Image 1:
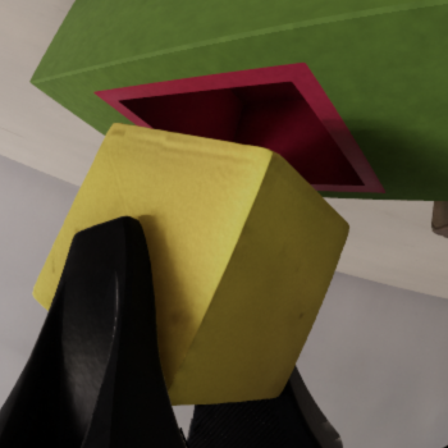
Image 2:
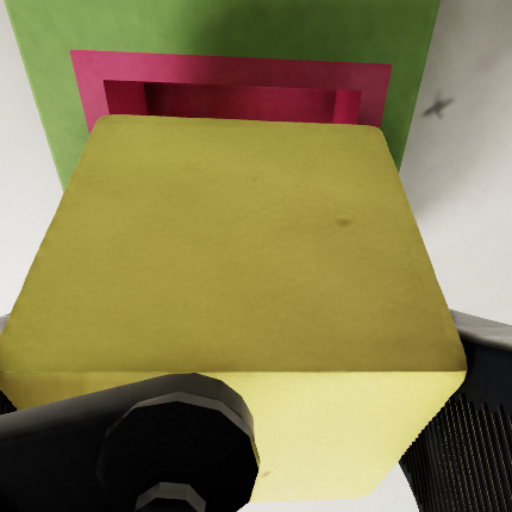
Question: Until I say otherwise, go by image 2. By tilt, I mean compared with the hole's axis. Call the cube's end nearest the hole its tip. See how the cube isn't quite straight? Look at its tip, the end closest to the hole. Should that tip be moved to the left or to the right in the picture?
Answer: Right
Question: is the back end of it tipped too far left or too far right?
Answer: right
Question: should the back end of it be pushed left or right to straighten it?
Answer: left
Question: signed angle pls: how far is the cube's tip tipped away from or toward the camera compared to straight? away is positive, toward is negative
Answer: -8.5°
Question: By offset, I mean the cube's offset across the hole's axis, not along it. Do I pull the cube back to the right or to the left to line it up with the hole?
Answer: left
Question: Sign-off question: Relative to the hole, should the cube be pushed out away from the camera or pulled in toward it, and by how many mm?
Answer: In toward the camera, 1.6 mm
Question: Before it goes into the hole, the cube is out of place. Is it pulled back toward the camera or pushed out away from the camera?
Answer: Pushed out
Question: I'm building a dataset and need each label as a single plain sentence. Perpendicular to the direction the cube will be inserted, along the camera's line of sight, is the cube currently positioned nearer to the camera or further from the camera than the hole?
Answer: It is positioned further from the camera.
